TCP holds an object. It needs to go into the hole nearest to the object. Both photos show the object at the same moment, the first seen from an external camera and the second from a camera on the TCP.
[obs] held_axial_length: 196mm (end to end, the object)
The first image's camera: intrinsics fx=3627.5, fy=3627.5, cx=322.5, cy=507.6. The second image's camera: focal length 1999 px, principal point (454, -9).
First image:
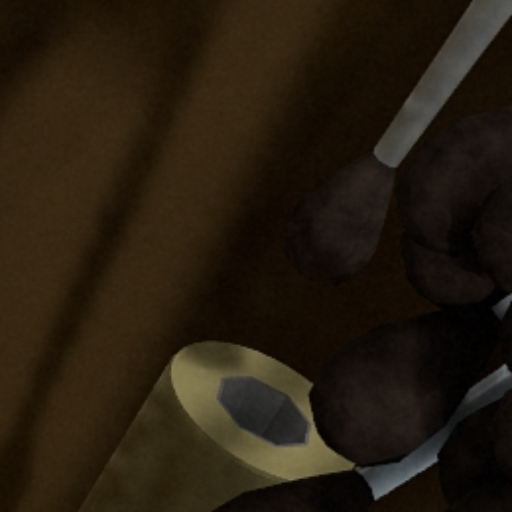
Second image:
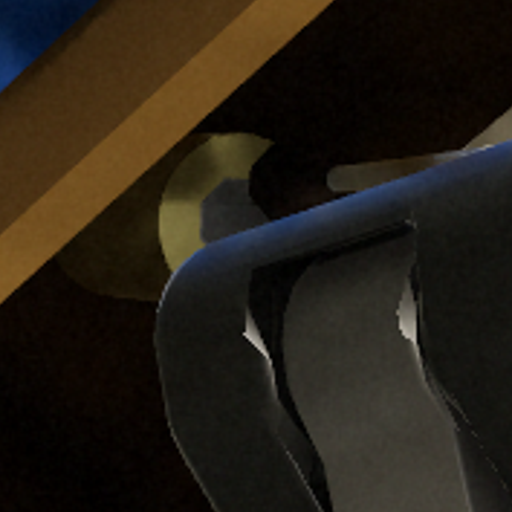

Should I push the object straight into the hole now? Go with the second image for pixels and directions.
No. Swing the object's tail end 2° toward the bottom of the picture and 3° nearer to the camera, pivoting on its leading end. Move the object 6 mm toward the bottom of the picture and 4 mm further from the camera. Then slide it straight in.

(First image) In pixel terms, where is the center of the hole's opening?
(264, 411)

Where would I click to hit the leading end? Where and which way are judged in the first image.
(305, 271)

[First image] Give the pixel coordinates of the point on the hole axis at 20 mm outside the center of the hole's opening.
(334, 300)

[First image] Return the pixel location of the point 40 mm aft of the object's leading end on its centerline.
(469, 39)

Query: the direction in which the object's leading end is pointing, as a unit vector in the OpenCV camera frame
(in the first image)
[-0.53, 0.71, 0.46]

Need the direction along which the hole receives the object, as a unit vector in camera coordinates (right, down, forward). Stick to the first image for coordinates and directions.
[-0.47, 0.72, 0.51]

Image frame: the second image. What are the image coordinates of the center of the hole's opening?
(239, 221)

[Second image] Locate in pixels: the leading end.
(268, 184)

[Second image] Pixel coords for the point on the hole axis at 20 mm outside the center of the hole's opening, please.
(296, 223)

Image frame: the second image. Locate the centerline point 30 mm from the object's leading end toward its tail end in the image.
(375, 176)

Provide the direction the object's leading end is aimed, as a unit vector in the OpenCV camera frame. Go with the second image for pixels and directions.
[-0.58, 0.11, 0.81]

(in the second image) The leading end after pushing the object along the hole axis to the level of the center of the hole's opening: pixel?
(216, 184)

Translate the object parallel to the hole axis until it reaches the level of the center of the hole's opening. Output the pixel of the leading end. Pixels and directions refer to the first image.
(240, 375)

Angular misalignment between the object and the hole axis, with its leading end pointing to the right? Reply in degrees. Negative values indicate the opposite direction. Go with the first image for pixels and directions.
-3

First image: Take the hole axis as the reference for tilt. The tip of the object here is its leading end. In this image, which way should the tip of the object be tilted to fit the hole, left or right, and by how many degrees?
Right, 3 degrees

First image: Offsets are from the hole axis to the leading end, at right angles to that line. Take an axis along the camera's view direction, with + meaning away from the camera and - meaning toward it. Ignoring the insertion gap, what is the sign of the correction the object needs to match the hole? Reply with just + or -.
-

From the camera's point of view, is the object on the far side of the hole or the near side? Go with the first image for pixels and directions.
The far side
